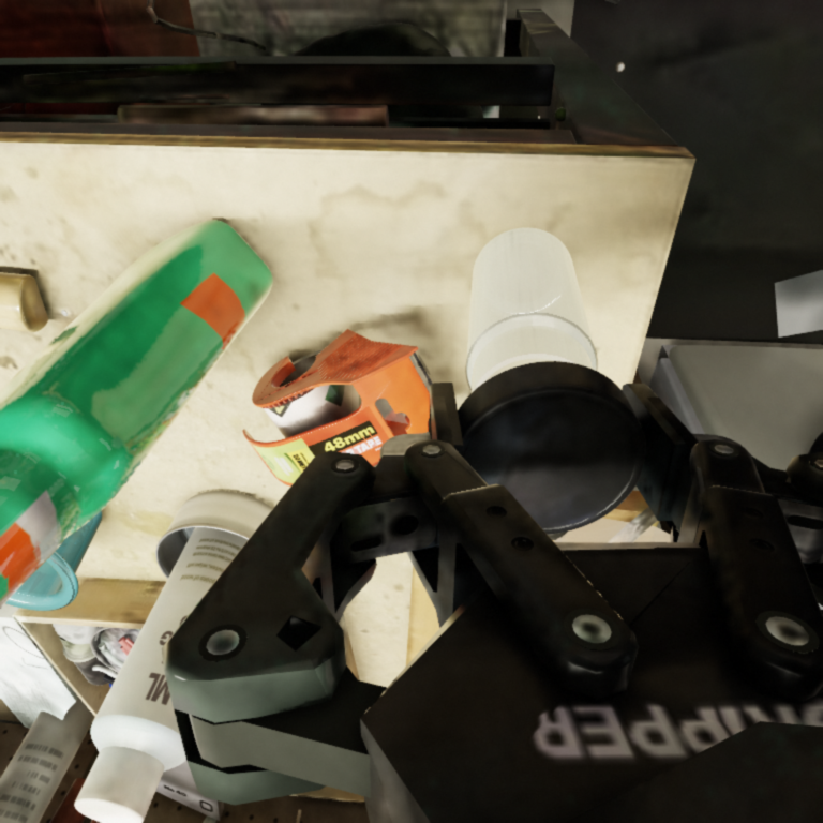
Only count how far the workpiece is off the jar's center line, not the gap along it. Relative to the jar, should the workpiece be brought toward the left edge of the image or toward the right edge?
It should be brought toward the left edge.
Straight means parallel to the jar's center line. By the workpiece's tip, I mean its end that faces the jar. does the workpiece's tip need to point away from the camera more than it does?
no
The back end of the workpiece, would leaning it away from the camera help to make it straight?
Yes
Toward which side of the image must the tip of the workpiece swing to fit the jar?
Right
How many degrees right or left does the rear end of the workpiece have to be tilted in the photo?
6° left.
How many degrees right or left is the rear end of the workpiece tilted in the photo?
6° right.
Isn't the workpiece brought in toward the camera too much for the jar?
Yes
